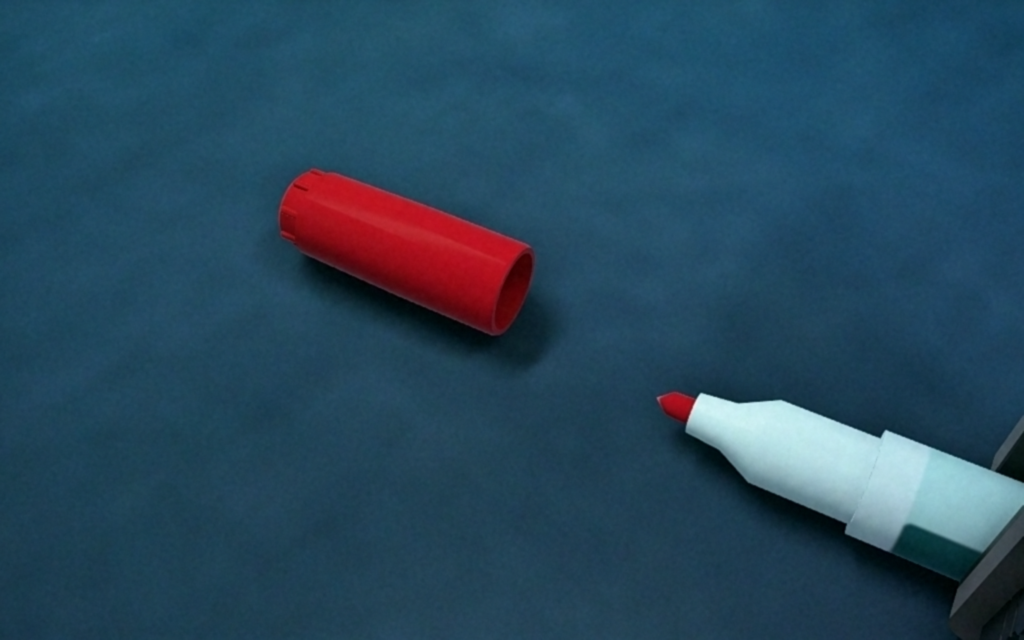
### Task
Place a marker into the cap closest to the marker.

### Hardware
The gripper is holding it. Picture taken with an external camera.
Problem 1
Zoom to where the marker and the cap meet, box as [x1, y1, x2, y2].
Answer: [390, 70, 880, 560]
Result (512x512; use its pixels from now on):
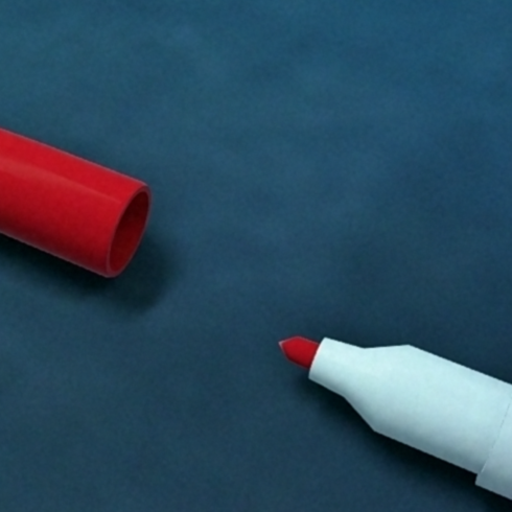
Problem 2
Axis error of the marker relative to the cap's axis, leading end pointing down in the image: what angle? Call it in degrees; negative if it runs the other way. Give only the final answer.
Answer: 1
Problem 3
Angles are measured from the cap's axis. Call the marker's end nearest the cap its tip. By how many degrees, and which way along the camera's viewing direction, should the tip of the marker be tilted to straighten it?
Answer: 2° toward the camera
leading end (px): (278, 342)
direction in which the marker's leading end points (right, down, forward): [-0.88, -0.35, 0.31]
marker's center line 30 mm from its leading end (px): (466, 418)
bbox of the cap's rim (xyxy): [109, 191, 148, 271]
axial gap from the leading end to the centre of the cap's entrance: 30 mm
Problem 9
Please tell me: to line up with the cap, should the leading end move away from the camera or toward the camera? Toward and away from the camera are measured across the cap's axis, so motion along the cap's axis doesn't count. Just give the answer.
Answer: away
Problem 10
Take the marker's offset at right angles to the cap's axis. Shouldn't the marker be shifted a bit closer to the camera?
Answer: No
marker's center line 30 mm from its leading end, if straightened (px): (465, 420)
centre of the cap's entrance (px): (129, 231)
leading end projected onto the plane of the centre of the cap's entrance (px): (108, 271)
